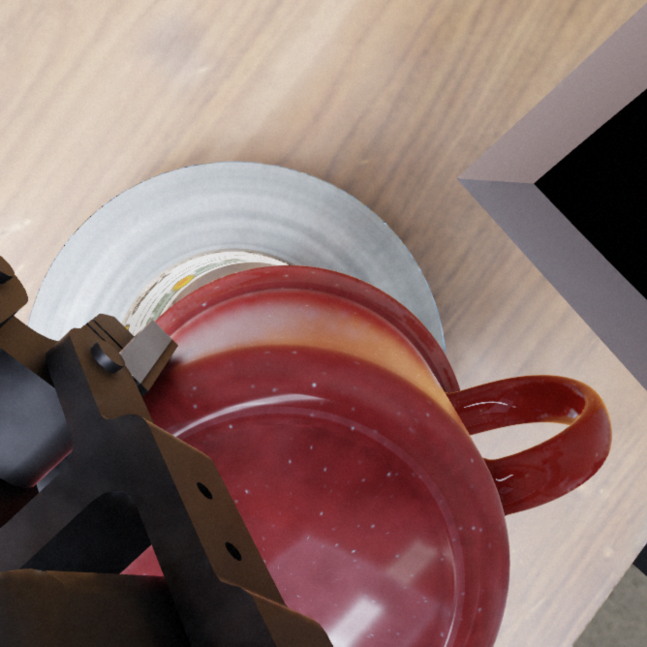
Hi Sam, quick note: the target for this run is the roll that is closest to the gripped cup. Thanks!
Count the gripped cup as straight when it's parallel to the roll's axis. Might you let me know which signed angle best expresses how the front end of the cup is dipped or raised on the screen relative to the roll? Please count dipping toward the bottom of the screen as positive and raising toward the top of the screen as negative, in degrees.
-10.3°
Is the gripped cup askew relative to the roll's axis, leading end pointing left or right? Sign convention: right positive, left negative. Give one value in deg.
-3.9
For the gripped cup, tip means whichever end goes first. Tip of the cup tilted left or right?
Left
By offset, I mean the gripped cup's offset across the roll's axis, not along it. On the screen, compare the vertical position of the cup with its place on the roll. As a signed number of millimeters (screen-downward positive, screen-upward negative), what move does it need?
-15.4 mm
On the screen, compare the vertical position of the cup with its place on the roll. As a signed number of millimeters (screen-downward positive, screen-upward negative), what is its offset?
+15.4 mm
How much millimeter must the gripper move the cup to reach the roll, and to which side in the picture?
25.0 mm to the left
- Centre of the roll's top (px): (231, 369)
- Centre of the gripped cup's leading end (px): (289, 442)
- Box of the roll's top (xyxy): [21, 162, 438, 580]
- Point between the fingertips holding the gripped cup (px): (285, 519)
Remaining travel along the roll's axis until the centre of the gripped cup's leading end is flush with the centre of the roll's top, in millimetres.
Can't tell exactly from nearly end-on: probably 52 to 83 mm. A look from the side would help.
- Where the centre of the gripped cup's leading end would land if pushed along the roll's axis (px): (306, 416)
